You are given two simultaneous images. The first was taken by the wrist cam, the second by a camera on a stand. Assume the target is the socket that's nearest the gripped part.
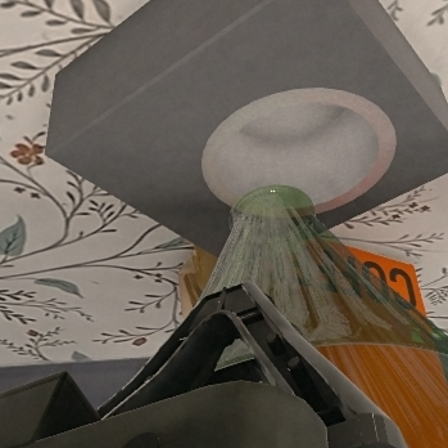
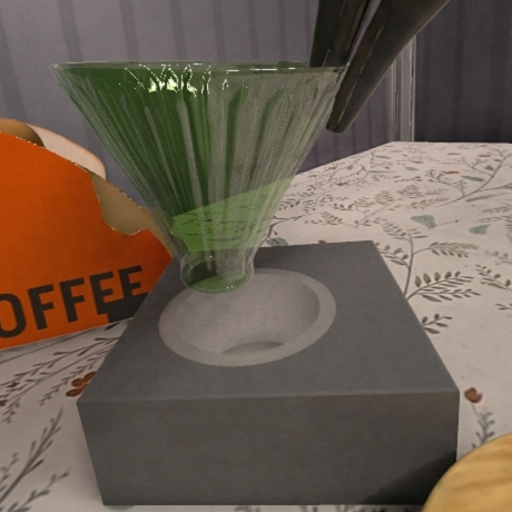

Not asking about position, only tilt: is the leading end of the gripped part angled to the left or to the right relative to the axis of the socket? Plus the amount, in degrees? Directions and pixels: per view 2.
left, 5°
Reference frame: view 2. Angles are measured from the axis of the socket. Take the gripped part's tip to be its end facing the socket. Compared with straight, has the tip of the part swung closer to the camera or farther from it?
farther
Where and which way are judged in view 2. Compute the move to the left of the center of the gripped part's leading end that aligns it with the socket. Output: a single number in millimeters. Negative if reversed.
-9.6
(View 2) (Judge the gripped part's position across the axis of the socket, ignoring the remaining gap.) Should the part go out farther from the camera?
No
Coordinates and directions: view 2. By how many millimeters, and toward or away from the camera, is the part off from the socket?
23.3 mm away from the camera.
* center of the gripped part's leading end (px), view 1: (271,214)
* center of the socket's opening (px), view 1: (298,160)
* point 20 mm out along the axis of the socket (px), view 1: (308,211)
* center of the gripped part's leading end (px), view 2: (217,274)
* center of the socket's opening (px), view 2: (247,306)
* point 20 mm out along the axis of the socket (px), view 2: (241,255)
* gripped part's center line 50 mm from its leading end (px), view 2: (212,154)
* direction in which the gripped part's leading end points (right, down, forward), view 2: [0.00, 0.93, 0.36]
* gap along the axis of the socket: 3.3 mm
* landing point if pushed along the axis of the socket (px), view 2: (218,281)
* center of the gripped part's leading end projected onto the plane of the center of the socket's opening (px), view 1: (270,207)
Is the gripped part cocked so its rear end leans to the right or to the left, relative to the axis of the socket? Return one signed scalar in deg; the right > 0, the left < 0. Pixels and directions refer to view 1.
1
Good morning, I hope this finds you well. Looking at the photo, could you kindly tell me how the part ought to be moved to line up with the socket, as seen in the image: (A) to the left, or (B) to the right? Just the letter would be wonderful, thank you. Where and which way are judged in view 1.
B
